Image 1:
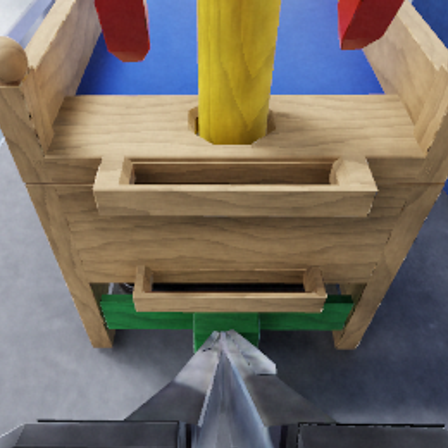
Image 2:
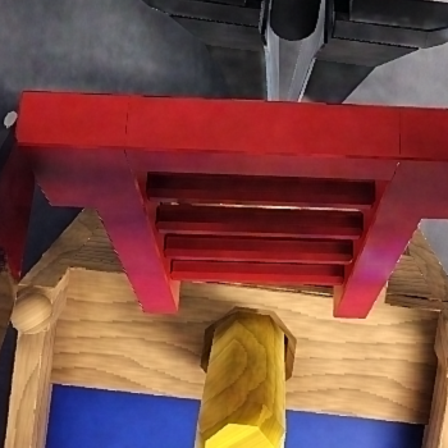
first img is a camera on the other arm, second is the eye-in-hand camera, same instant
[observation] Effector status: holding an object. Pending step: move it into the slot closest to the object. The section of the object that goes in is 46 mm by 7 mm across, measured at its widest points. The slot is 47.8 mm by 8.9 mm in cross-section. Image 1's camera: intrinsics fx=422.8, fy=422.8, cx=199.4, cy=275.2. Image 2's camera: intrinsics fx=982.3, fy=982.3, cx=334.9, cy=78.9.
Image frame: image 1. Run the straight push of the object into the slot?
Not yet. Tilt the object's tail end 4 deg to the left and 30 deg further from the camera, pivoting on its leading end. Turn it 5 deg clockwise, as seen from its tail end. Then slide it straight in.
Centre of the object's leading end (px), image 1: x=241, y=47
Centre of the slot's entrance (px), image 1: x=233, y=169
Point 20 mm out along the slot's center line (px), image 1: x=238, y=82
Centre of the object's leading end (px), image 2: x=256, y=303
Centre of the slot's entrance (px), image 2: x=260, y=268
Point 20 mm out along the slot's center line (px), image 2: x=258, y=294
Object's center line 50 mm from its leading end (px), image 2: x=259, y=240
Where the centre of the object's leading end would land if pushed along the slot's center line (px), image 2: x=258, y=268
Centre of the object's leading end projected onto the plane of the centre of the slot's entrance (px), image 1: x=234, y=169
